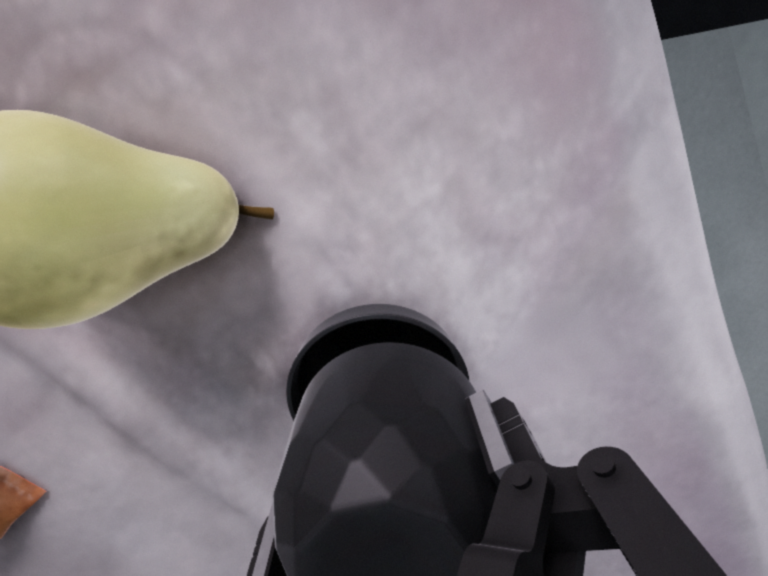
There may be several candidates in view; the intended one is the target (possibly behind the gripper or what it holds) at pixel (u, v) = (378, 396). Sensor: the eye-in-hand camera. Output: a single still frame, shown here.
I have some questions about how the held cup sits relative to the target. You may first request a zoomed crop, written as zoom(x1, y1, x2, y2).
zoom(90, 116, 550, 576)
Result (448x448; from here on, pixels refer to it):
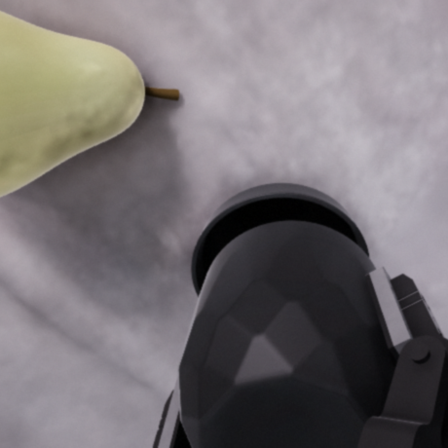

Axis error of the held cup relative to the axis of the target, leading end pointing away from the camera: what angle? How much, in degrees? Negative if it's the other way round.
8

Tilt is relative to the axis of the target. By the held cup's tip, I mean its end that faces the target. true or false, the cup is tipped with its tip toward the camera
false

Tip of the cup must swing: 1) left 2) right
1

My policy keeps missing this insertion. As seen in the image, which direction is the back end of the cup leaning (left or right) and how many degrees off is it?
Left, 4 degrees

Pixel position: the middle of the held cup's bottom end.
(292, 304)

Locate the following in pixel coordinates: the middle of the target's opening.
(281, 273)

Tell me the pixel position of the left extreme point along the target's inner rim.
(196, 279)

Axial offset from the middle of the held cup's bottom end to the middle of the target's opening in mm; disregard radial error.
21.9 mm

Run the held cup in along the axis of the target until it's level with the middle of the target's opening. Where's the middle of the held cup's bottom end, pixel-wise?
(289, 272)

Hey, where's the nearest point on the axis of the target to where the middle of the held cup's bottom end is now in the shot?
(283, 305)

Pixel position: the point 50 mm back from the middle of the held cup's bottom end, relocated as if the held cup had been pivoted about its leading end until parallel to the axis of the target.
(301, 416)
